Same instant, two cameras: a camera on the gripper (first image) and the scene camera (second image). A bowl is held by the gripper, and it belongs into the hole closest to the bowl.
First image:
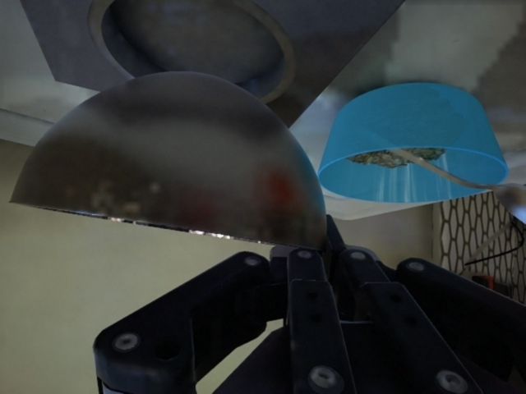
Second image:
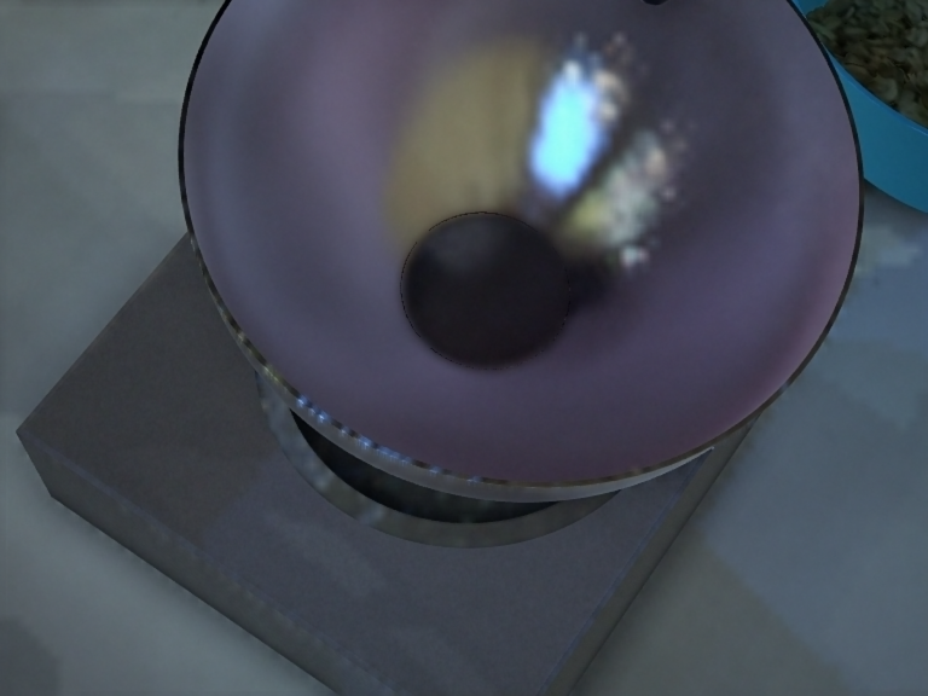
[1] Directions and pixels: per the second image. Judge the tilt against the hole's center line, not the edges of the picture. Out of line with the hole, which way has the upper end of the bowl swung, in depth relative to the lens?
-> Toward the lens
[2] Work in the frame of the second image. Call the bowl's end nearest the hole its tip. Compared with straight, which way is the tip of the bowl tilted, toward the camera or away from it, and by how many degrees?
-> Away from the camera, 5.2°
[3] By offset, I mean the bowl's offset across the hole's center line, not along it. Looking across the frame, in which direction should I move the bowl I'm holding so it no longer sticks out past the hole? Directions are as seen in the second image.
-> To the left.
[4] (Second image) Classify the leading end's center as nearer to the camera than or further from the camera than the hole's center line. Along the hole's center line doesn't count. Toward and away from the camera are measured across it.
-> Further
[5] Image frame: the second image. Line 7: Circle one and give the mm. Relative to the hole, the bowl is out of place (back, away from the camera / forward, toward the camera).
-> Back, away from the camera, 5.9 mm
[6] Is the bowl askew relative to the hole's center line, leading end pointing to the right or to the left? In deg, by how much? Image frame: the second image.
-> Left, 6.3°
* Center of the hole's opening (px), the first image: [196, 59]
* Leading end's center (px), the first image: [207, 90]
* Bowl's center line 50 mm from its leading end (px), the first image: [185, 200]
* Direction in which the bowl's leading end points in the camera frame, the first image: [0.16, -0.98, 0.14]
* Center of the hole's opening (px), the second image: [468, 345]
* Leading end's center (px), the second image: [486, 290]
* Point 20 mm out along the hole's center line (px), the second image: [467, 302]
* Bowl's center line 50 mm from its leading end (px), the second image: [517, 187]
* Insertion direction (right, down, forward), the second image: [0.01, 0.43, 0.90]
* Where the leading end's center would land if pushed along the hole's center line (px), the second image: [486, 320]
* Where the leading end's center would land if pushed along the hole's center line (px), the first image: [211, 63]
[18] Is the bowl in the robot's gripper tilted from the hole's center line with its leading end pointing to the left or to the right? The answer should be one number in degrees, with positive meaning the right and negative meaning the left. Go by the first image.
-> 1.0
